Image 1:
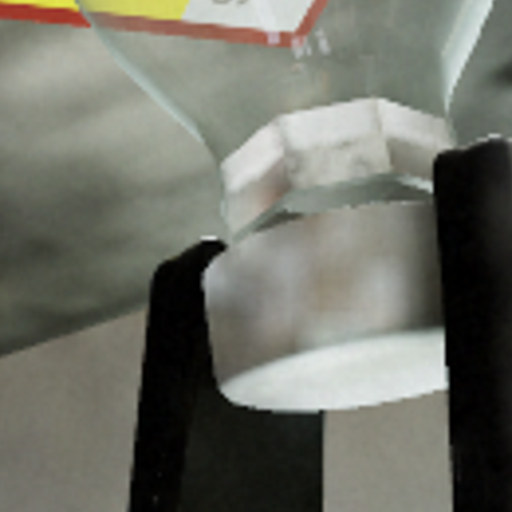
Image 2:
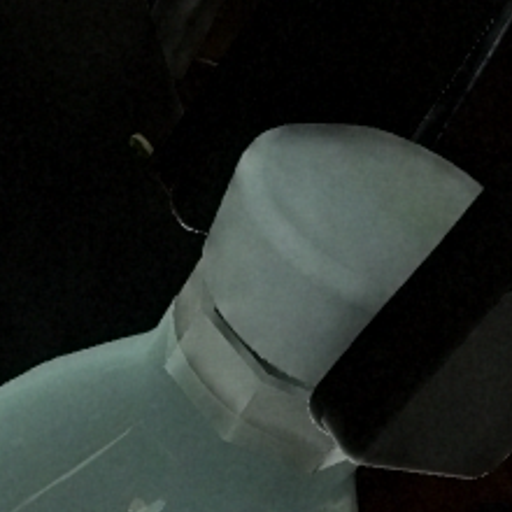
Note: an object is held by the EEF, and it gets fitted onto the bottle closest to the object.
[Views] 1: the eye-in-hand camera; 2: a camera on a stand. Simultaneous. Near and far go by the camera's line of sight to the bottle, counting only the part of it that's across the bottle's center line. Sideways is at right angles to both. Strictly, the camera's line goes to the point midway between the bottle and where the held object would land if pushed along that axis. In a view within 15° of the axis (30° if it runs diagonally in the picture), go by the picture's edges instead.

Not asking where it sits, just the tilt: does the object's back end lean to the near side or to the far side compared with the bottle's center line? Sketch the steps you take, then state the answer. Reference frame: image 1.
Leading end at (352, 258)
10 mm back along its center line: (370, 357)
If it were straight, that would be at (370, 353)
The difference has a component of 4.4 px to the far side
At about 3.65 px/mm, that's 4.4 / 3.65 = 1.2 mm
Its back end leans asin(1.2 / 10) = 7° that way, so its leading end points to the near side
So: Far side
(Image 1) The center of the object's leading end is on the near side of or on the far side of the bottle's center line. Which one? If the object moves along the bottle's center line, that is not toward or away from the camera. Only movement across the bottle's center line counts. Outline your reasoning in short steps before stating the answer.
Image 1: leading end at (352, 258), bottle at (350, 235)
Image 2: leading end at (344, 302), bottle at (309, 321)
Let g be the gap along the axis, d the offset away from image 1's camera, and s the offset to the right in image 1
s ≈ -0.2 mm
In image 1 it looks 2.2 mm out along the axis: 0.9 g + 0.43 d = 2.2
In image 2 it looks 1.8 mm across the axis (right is positive): -0.93 d + 0.36 s = 1.8
Solving: g = 3.4 mm, d = -2.0 mm
So: Near side
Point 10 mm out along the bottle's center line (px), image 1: (367, 326)
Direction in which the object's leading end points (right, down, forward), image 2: [-0.35, 0.72, 0.60]
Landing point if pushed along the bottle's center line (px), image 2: (327, 327)
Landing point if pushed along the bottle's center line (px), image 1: (346, 226)
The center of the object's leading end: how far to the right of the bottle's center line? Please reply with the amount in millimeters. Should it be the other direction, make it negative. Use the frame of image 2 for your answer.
1.8
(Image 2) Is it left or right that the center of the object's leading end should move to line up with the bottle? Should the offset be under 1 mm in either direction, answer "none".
Left
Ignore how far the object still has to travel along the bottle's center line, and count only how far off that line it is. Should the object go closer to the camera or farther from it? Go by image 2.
Closer
